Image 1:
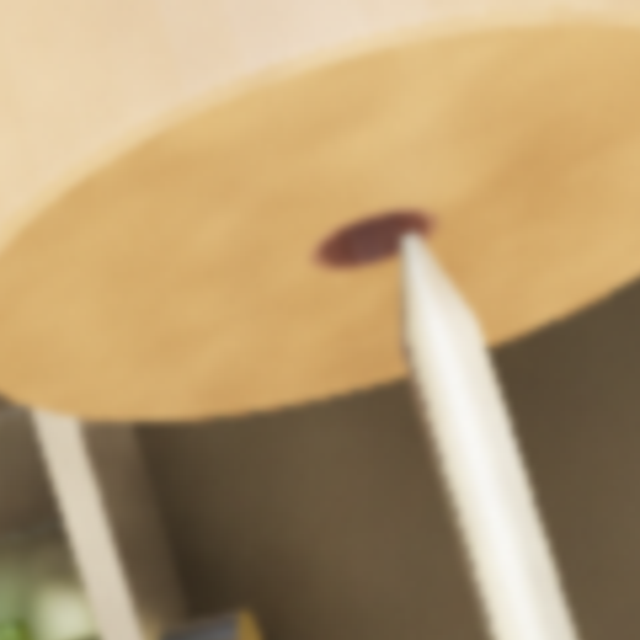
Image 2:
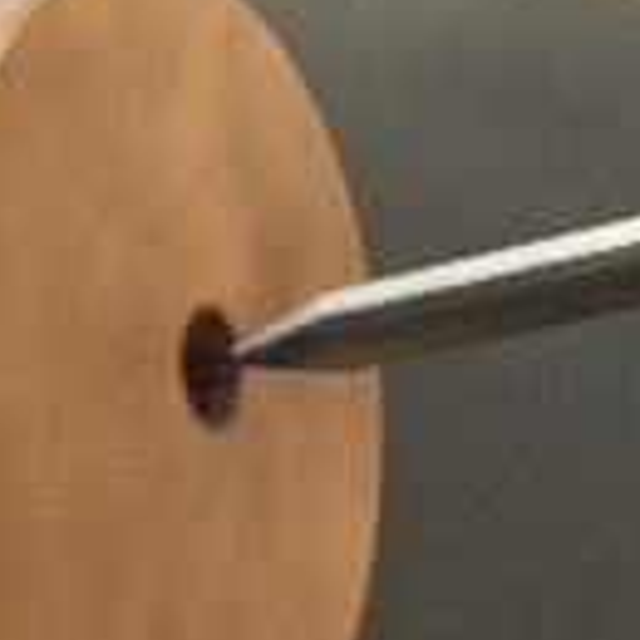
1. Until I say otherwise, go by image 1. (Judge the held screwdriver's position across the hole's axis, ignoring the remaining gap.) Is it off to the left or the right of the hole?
right
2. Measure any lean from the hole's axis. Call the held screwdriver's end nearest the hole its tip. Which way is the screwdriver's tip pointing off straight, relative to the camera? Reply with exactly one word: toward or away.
away
